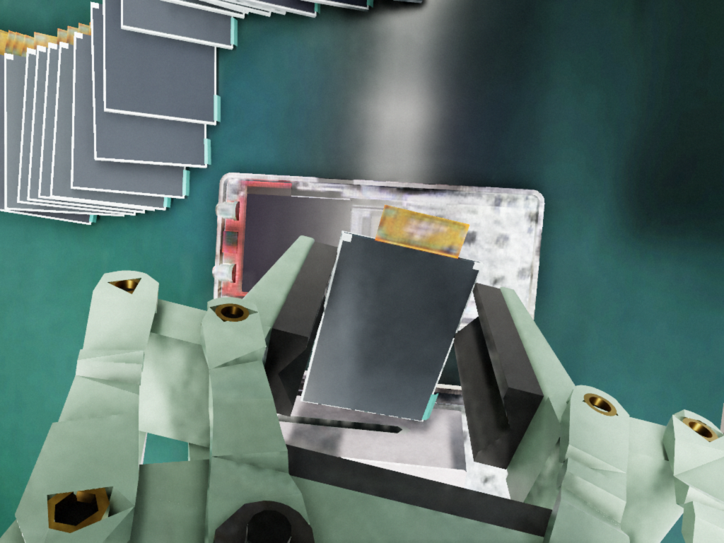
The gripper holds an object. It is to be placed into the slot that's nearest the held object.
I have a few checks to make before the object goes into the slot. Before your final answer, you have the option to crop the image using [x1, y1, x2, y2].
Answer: [190, 150, 520, 480]
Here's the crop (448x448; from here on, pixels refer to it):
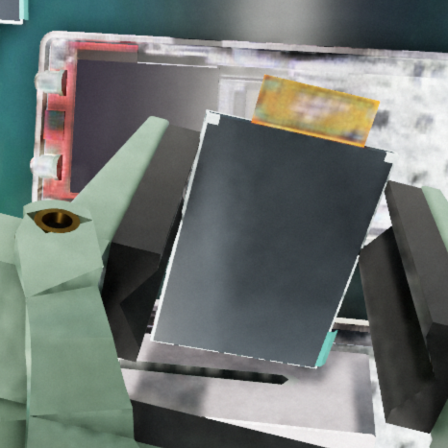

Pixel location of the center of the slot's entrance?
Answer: (202, 371)

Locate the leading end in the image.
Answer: (238, 354)

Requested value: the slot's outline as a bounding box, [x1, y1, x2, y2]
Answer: [118, 359, 288, 384]

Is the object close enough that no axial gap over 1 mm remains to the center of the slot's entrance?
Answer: no

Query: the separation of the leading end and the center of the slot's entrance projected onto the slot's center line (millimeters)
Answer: 11 mm

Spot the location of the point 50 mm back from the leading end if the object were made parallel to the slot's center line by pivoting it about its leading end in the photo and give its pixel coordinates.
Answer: (241, 181)

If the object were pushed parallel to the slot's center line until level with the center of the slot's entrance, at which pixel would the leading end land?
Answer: (237, 385)

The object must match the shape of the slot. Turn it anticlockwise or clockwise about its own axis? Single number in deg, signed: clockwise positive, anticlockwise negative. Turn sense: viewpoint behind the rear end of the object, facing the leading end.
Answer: +9

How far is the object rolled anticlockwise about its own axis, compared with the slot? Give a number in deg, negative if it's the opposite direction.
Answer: +9

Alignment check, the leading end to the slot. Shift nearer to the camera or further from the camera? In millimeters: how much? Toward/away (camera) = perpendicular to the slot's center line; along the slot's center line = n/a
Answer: further, 5 mm

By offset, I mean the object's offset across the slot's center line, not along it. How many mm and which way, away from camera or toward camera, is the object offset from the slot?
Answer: 5 mm toward the camera.

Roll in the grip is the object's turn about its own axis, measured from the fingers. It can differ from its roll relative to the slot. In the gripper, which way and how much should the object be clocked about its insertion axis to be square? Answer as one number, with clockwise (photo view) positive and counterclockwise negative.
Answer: 7°

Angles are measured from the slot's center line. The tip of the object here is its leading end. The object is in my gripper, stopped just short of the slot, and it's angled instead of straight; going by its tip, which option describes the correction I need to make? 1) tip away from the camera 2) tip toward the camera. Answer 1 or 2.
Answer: 1

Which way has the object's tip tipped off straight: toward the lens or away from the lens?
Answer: Toward the lens, by 5°.

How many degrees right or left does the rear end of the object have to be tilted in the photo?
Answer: 13° left.

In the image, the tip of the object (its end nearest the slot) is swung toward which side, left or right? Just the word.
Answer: left

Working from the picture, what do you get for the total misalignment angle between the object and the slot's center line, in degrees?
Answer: 14°
